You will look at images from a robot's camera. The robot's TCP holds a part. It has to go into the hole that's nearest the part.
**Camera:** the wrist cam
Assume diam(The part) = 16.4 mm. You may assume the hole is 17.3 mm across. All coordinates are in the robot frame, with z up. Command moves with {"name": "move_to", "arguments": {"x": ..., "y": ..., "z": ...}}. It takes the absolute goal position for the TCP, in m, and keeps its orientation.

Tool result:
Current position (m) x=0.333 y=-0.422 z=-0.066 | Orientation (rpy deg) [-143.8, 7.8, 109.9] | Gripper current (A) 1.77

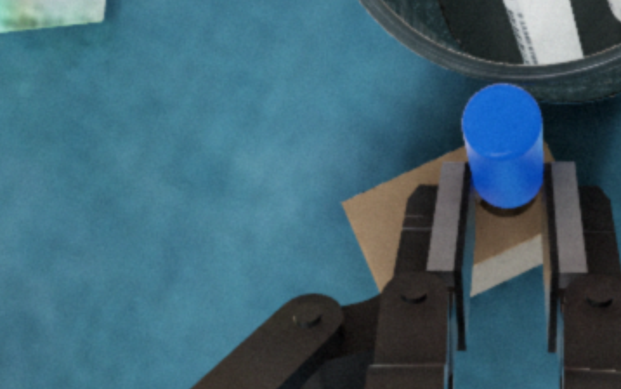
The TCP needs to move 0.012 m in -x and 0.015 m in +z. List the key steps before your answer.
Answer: Now at x=0.333 y=-0.422 z=-0.066
Move by x=-0.012 y=0.000 z=0.015
x: 0.333 - 0.012 = 0.321
y: -0.422 + 0.000 = -0.422
z: -0.066 + 0.015 = -0.051
Answer: {"name": "move_to", "arguments": {"x": 0.321, "y": -0.422, "z": -0.051}}
